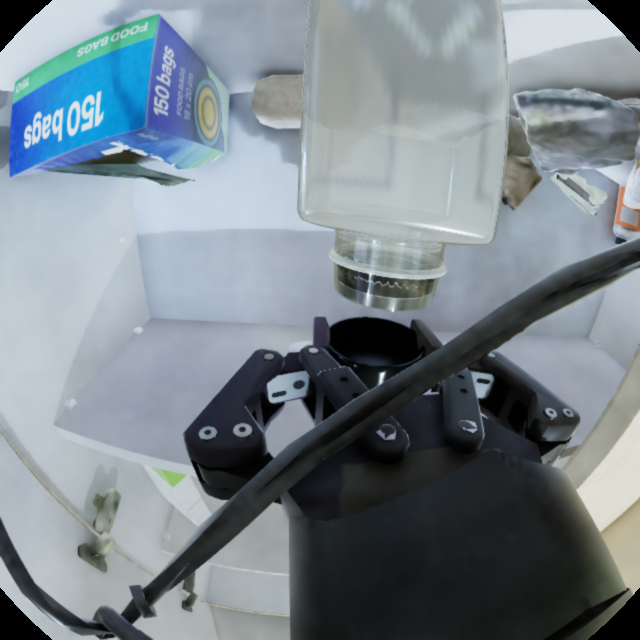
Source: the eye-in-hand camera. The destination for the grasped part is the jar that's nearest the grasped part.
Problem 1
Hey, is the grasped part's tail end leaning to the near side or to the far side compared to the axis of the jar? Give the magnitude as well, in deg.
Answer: near side, 1°
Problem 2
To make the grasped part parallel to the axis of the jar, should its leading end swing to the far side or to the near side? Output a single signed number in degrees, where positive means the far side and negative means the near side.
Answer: -1
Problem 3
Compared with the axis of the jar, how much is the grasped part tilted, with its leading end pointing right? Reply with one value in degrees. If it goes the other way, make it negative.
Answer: -1
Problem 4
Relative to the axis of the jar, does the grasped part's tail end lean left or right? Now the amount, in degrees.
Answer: right, 1°
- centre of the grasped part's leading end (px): [375, 338]
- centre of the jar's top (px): [383, 290]
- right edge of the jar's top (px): [433, 298]
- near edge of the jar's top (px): [381, 310]
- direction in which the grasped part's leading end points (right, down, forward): [0.03, -0.90, -0.43]
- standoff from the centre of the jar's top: 27.1 mm
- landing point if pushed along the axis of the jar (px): [382, 290]
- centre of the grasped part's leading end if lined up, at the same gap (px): [376, 338]
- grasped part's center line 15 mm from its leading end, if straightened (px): [371, 361]
